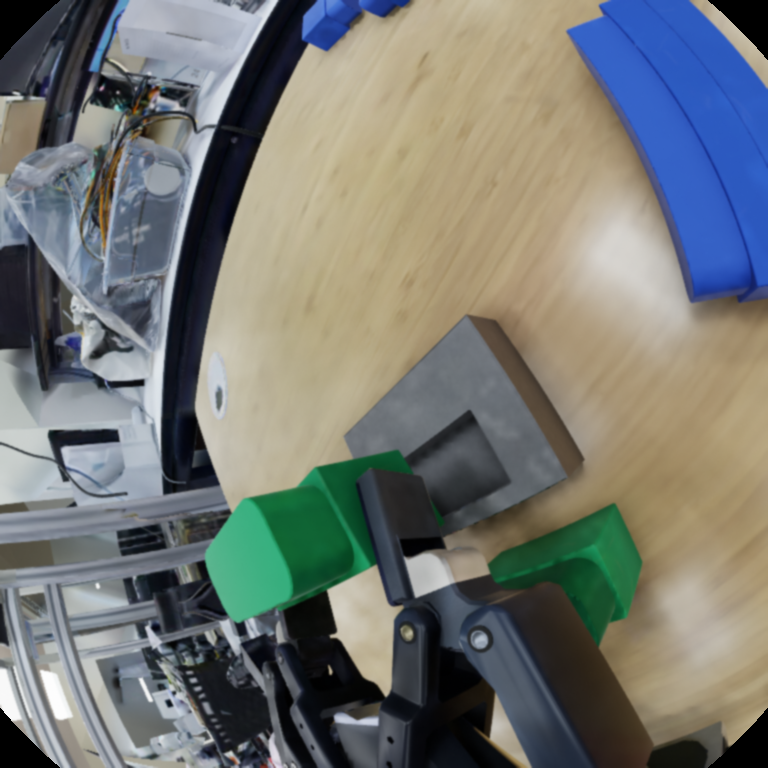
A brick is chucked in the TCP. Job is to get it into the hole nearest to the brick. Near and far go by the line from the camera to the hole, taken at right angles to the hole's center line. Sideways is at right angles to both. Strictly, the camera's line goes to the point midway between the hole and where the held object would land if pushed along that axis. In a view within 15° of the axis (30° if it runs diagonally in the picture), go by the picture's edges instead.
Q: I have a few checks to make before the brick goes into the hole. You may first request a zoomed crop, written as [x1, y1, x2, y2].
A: [140, 230, 580, 670]
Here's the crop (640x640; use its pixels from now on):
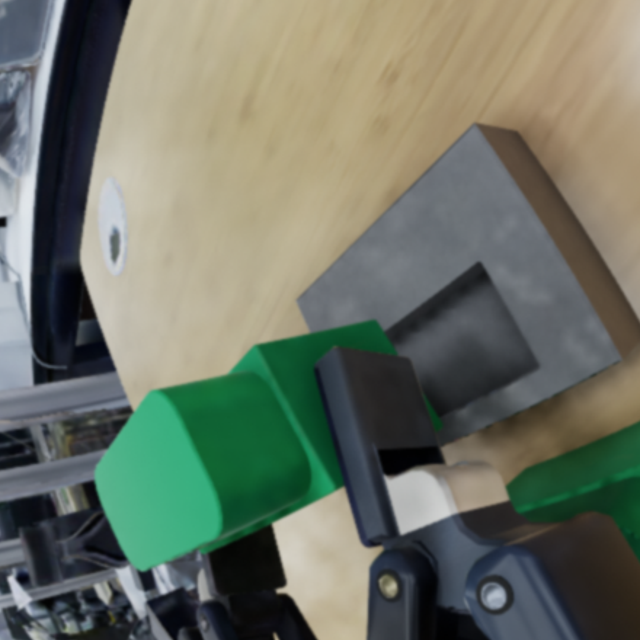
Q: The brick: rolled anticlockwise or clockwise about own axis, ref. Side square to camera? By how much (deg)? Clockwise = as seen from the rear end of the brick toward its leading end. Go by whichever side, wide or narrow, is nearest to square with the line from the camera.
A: anticlockwise, 9°
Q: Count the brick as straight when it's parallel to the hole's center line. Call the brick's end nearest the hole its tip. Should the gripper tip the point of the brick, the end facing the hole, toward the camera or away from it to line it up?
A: Toward the camera
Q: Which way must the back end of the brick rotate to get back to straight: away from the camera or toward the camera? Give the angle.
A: Away from the camera, 8°
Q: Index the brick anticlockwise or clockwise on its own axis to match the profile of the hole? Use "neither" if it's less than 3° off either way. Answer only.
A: clockwise
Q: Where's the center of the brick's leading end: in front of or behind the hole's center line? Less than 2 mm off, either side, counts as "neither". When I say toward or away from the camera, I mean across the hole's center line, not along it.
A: behind
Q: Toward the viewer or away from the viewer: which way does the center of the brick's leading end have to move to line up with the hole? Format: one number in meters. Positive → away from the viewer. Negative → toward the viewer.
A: -0.0132
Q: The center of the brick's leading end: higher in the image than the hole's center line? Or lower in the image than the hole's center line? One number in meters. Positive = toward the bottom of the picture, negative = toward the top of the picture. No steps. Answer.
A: 0.0059
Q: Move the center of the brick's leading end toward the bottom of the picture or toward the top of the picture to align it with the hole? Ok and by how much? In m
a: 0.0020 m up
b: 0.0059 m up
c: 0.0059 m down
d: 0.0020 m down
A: b
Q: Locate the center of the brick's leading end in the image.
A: (333, 426)
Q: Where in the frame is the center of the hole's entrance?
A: (430, 363)
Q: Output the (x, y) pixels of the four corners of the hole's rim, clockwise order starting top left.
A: (348, 357), (480, 260), (541, 368), (390, 442)
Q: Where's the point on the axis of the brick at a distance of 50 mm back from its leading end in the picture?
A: (175, 486)
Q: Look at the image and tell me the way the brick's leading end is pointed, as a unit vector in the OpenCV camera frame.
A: [0.63, 0.01, 0.78]
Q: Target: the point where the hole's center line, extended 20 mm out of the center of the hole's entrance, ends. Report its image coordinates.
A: (385, 382)
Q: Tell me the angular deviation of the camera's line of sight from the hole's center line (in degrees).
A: 41°
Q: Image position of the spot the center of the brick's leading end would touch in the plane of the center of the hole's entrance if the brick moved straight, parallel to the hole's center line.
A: (409, 393)
